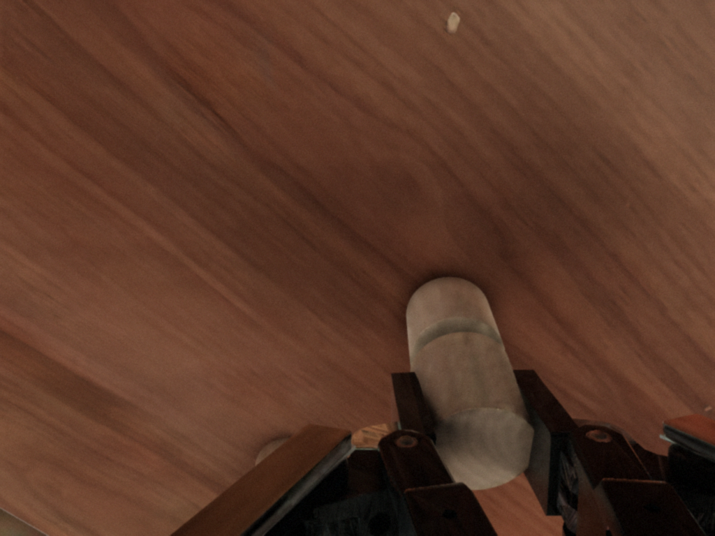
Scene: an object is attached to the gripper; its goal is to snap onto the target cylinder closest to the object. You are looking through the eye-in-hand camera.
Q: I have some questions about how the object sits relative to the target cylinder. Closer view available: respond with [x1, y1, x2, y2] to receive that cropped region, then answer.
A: [330, 326, 540, 536]
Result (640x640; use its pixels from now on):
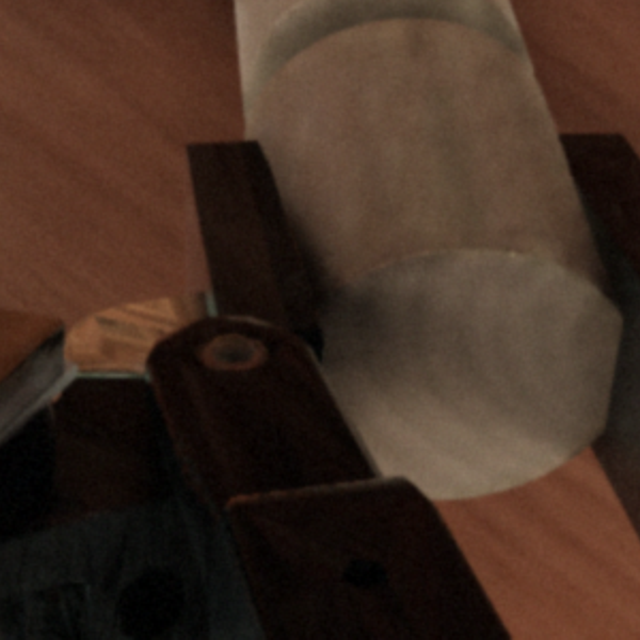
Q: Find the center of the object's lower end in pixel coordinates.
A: (394, 138)
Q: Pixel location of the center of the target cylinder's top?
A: (389, 102)
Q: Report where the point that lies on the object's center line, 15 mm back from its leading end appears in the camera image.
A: (423, 249)
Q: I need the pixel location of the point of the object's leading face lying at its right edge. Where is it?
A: (546, 106)
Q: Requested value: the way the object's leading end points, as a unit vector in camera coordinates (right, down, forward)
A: [-0.02, -0.49, 0.87]
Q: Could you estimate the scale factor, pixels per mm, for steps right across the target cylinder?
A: 10.2
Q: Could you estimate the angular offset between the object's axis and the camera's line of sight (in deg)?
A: 41
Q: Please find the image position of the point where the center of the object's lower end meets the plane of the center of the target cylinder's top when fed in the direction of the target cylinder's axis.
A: (384, 89)
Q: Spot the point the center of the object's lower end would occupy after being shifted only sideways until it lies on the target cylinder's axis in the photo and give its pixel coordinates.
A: (400, 151)
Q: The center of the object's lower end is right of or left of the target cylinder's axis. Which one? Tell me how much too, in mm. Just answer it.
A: 0 mm
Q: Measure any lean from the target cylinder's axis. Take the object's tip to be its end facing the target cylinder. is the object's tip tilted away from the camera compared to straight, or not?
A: no
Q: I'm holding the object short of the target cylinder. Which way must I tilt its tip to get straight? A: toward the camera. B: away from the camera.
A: B
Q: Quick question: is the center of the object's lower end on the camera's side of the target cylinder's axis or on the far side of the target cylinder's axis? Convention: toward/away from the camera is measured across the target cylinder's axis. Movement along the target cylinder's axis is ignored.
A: camera's side
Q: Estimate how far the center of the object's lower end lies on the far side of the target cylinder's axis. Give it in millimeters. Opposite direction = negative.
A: -2
